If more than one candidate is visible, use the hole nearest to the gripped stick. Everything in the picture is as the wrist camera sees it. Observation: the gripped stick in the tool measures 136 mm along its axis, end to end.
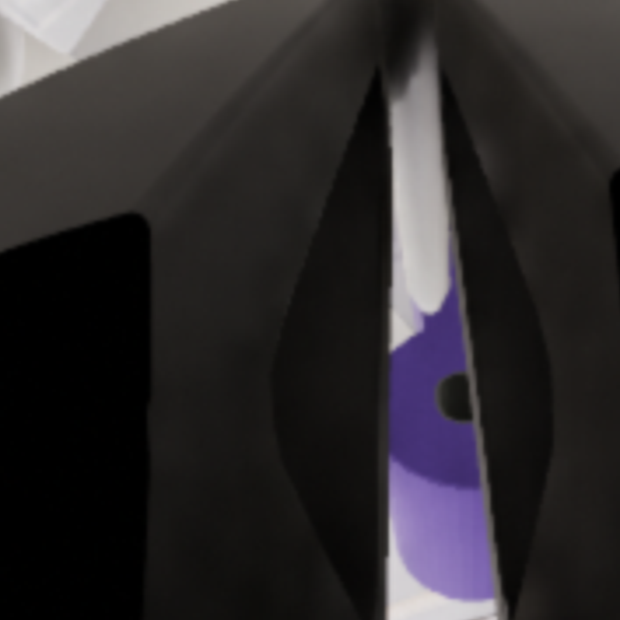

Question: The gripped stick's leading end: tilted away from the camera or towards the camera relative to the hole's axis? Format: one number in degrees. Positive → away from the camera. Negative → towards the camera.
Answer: -1.7

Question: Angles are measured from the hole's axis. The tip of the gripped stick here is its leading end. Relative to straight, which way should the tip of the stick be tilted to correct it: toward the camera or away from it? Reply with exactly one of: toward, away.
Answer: away

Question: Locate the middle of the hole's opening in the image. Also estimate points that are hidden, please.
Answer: (473, 396)

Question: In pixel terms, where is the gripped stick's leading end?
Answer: (430, 307)

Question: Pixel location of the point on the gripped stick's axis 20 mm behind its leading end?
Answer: (421, 189)

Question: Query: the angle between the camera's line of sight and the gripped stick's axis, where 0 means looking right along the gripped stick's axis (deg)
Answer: 44.6

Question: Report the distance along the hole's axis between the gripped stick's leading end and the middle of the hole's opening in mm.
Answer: 20 mm

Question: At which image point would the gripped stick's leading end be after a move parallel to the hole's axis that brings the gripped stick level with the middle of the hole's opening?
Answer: (436, 392)

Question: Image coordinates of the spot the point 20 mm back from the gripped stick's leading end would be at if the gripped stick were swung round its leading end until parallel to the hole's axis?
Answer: (421, 192)
